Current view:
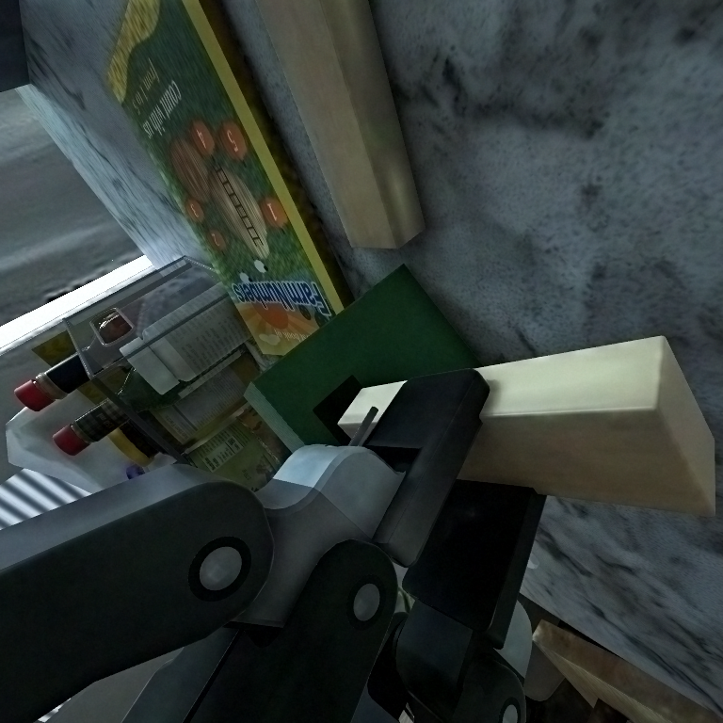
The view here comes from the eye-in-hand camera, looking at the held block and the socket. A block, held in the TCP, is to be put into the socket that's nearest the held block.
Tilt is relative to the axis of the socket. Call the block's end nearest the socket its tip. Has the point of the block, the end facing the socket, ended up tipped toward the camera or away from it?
Toward the camera
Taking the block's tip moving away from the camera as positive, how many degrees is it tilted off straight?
-15°
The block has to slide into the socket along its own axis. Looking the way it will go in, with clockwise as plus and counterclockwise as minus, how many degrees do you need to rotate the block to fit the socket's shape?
+8°
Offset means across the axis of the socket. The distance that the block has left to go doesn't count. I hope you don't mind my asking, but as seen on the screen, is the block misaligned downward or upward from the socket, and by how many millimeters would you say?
Downward, 2.6 mm
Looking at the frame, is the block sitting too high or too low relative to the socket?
Too low
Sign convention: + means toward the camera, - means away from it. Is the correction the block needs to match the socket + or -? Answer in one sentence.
The correction is +.
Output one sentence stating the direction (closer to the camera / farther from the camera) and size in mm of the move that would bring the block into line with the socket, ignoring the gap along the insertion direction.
Move it 1.4 mm closer to the camera.
